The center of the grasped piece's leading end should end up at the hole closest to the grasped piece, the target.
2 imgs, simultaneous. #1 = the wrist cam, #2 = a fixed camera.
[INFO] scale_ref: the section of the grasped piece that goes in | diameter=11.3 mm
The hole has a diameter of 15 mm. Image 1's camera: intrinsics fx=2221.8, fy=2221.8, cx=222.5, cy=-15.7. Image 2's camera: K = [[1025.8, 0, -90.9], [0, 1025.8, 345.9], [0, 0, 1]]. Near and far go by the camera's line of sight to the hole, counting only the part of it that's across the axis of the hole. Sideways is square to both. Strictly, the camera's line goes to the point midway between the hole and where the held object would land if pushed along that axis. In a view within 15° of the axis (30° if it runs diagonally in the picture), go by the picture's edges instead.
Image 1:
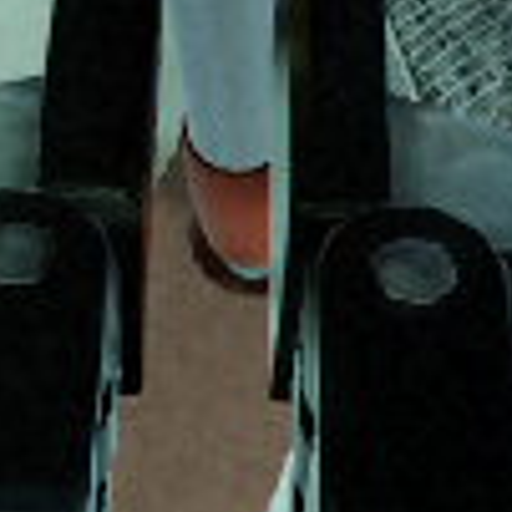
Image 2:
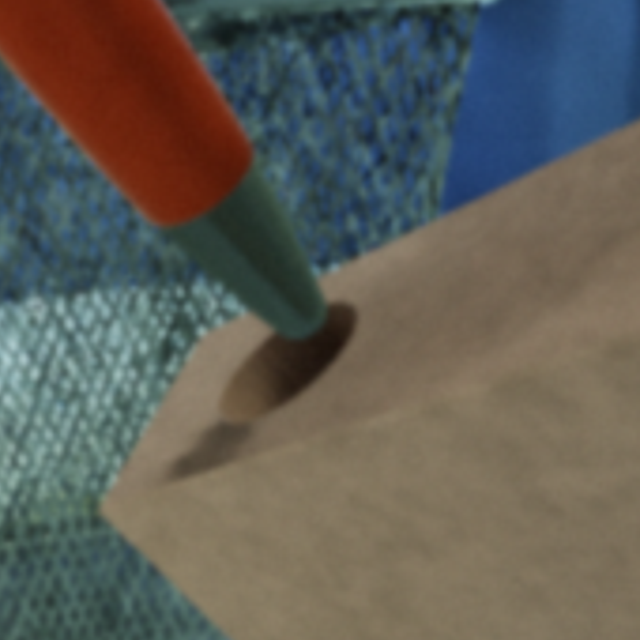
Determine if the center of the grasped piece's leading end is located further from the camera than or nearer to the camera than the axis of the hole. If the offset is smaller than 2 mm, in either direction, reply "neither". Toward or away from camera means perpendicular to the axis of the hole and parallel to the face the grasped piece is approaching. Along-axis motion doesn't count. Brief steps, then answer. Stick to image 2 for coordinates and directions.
Image 2: leading end at (306, 323), hole at (284, 362)
Image 1: leading end at (253, 262), hole at (250, 239)
Let g be the gap along the axis, d the offset away from image 2's camera, and s the offset to the right in image 2
s ≈ 3.6 mm
In image 2 it looks 1.3 mm out along the axis: 0.93 g + 0.36 d - 0.01 s = 1.3
In image 1 it looks 1.5 mm across the axis (right is positive): 0.73 d + 0.69 s = 1.5
Solving: g = 2.0 mm, d = -1.3 mm
Answer: neither
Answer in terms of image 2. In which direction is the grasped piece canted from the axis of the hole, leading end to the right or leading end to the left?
left
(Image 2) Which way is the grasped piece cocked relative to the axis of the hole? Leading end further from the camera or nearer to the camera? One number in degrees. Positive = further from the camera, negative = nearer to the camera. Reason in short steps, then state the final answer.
If it were straight, the grasped piece would be seen about 70° from end-on
It's seen about 55° from end-on
Its rear end leans 70 - 55 = 15° nearer to the camera, so its leading end points further from the camera
Answer: 15
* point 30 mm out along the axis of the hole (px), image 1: (301, 126)
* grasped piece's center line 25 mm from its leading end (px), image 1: (247, 205)
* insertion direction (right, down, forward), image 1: [-0.18, 0.51, 0.84]
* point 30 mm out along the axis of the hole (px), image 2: (49, 121)
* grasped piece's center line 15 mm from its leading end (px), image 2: (212, 201)
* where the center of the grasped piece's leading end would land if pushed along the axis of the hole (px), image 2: (321, 338)
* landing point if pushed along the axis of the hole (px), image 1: (250, 268)
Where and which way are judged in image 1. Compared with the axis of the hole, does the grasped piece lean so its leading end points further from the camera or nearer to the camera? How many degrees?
14 deg further
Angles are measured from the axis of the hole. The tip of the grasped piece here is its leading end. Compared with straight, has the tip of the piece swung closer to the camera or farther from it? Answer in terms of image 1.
farther
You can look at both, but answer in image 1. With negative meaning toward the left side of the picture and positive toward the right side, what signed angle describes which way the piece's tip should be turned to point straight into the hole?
-7°
